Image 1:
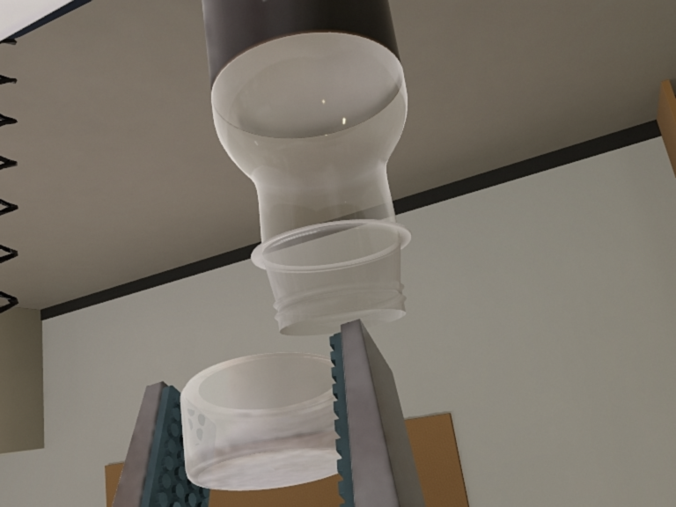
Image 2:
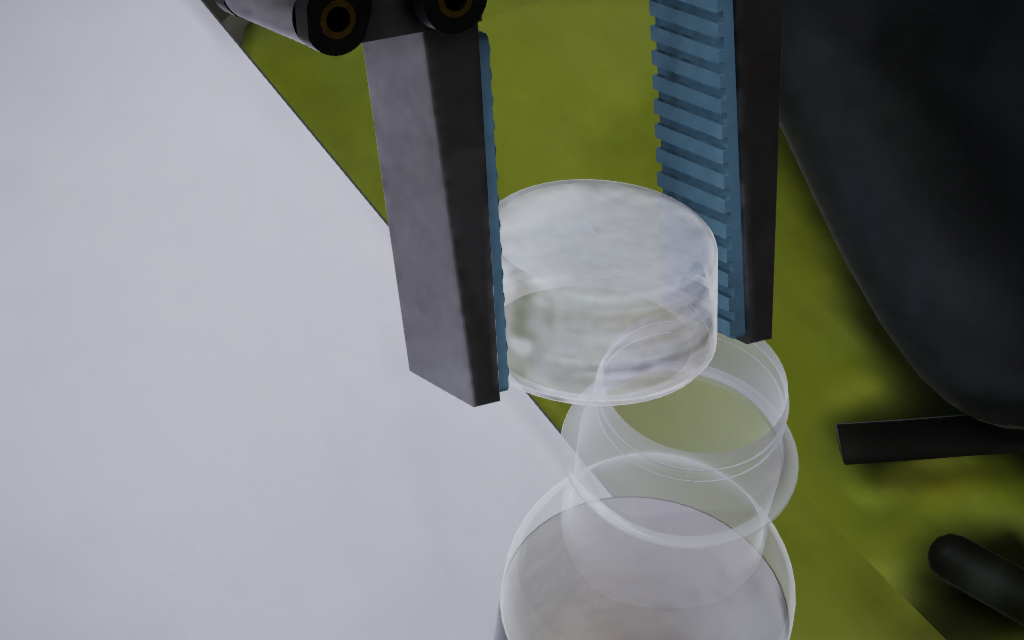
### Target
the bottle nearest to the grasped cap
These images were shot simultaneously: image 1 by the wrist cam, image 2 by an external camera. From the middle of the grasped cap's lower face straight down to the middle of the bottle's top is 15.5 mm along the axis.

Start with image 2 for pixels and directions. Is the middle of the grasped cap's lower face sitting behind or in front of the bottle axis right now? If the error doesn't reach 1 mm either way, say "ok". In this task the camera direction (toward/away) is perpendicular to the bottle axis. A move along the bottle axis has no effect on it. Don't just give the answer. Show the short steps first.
Image 2: leading end at [589, 339], bottle at [693, 391]
Image 1: leading end at [269, 386], bottle at [341, 311]
Let g be the gap along the axis, d the offset away from image 2's camera, and s the offset to the right in image 2
s ≈ -18.9 mm
In image 2 it looks 4.7 mm out along the axis: 0.66 g + 0.75 d + 0.02 s = 4.7
In image 1 it looks 15.2 mm out along the axis: 0.98 g - 0.16 d + 0.06 s = 15.2
Solving: g = 15.5 mm, d = -6.9 mm
So: In front
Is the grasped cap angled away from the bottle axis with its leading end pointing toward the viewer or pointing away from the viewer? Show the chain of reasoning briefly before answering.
If it were straight, the grasped cap would be seen about 42° from end-on
It's seen about 58° from end-on
Its tail end leans 58 - 42 = 16° away from the viewer, so its leading end points toward the viewer
So: Toward
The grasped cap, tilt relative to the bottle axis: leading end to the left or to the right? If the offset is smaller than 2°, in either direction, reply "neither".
Right
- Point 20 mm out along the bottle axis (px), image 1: [353, 391]
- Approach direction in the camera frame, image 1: [-0.15, -0.95, 0.27]
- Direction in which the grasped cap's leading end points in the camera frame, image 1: [-0.14, -0.83, 0.53]
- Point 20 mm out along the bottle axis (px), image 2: [710, 314]
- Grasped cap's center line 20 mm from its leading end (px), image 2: [597, 236]
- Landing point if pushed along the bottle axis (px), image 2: [578, 399]
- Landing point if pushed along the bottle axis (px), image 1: [262, 323]
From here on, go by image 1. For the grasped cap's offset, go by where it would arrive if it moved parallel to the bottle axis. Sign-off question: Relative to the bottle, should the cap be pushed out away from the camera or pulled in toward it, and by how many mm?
In toward the camera, 1.2 mm
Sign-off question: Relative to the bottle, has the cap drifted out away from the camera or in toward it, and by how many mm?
Out away from the camera, 1.2 mm
